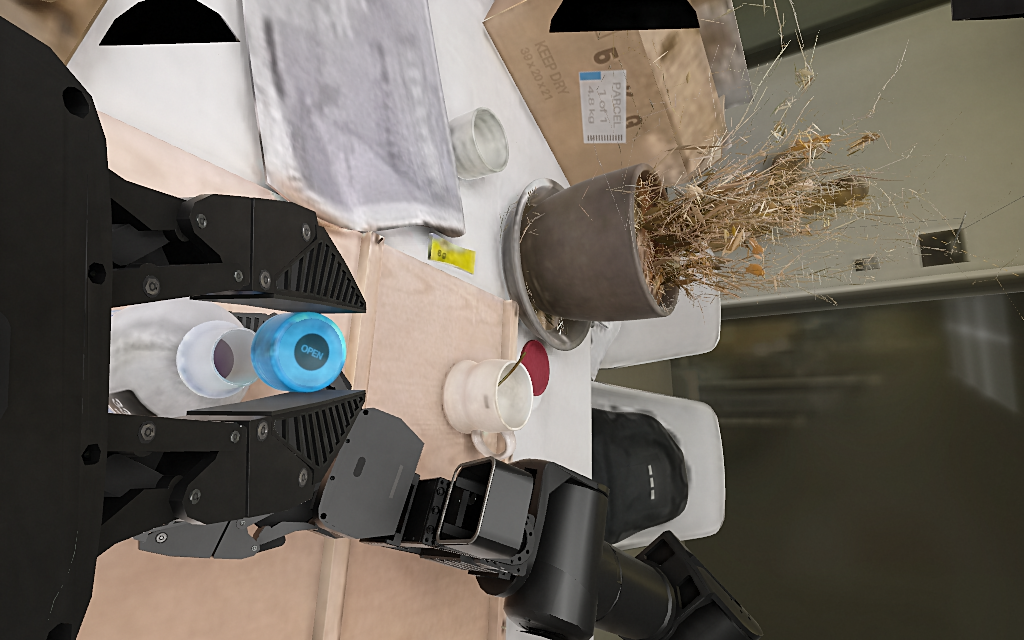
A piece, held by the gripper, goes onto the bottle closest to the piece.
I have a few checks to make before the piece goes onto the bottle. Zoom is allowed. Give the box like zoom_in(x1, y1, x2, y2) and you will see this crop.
zoom_in(190, 280, 380, 470)
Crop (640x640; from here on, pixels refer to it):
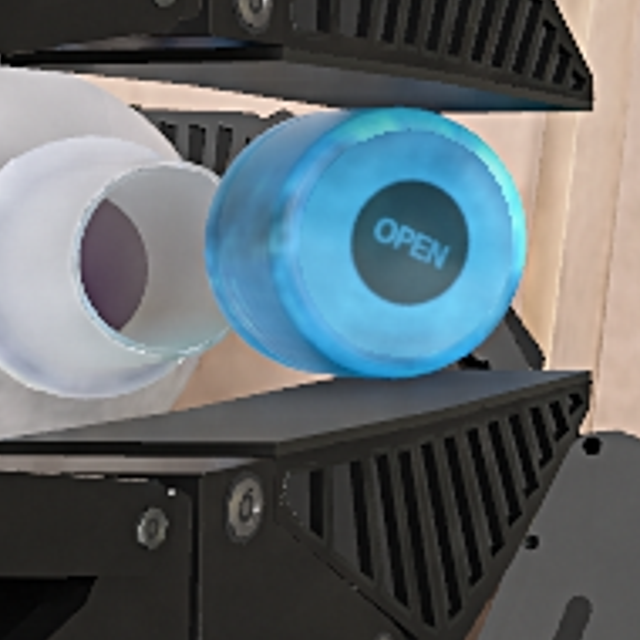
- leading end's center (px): (337, 241)
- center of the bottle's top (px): (167, 259)
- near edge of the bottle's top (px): (63, 270)
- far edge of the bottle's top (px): (262, 249)
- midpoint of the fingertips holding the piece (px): (480, 241)
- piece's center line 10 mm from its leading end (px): (380, 242)
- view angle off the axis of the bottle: 30°
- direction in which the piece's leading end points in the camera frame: [-0.76, 0.03, 0.65]
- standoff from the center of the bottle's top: 26.6 mm
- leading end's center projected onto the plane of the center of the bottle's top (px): (207, 255)
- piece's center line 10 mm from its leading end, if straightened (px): (391, 236)
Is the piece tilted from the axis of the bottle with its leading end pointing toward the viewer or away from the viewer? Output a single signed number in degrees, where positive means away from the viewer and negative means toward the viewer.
+9
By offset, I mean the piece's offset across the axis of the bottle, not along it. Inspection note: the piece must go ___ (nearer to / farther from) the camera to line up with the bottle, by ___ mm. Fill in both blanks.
Nearer to, 5.1 mm
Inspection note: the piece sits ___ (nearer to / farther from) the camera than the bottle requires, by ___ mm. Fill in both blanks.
Farther from, 5.1 mm
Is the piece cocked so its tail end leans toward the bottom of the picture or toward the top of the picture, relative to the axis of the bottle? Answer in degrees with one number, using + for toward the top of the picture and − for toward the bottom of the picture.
-3
